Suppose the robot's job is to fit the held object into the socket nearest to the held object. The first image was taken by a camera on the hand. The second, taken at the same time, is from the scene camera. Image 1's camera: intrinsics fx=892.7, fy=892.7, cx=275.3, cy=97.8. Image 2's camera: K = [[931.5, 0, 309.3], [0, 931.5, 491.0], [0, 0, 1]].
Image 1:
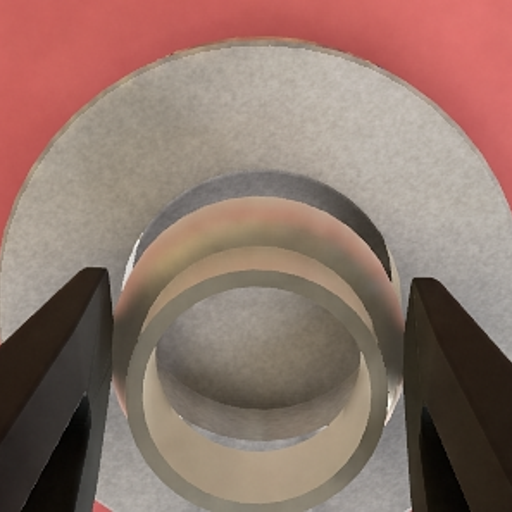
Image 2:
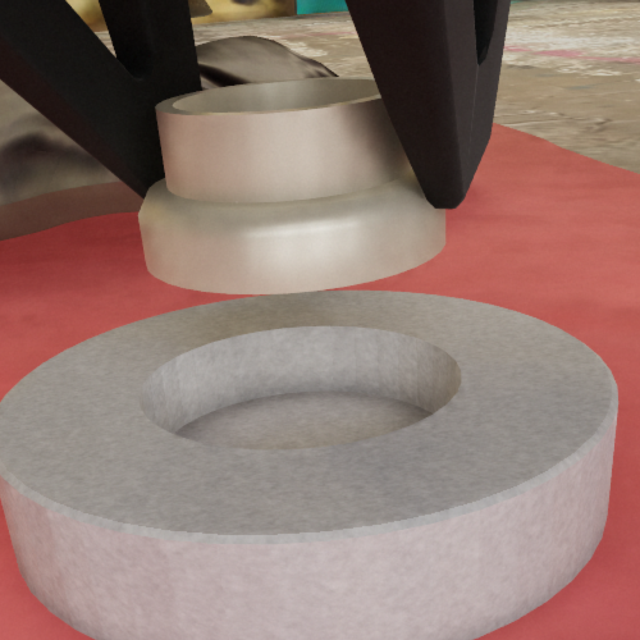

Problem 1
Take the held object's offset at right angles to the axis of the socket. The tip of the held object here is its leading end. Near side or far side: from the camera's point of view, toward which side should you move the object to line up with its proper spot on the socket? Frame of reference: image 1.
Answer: Far side
